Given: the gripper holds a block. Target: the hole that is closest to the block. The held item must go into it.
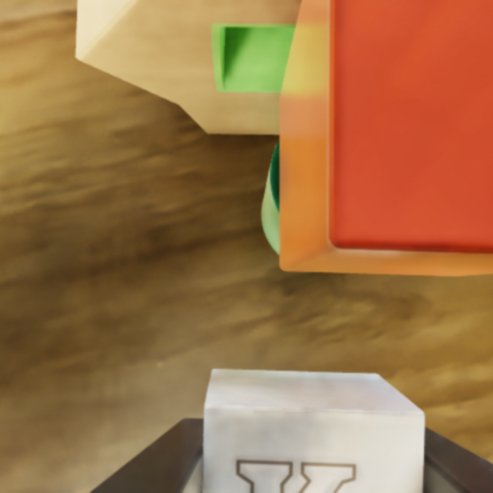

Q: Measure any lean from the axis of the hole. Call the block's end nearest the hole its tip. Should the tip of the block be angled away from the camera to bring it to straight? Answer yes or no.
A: yes
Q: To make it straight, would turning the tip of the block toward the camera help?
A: No
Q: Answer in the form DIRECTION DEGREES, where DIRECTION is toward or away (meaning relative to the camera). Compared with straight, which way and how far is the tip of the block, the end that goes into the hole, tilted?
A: toward 3
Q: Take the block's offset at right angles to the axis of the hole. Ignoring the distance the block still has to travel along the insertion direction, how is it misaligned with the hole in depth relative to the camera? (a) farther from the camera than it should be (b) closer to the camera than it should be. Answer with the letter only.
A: b
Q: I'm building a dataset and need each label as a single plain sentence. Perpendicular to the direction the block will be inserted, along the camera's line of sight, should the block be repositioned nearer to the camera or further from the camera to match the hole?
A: It should be repositioned further from the camera.
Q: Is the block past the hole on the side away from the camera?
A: No
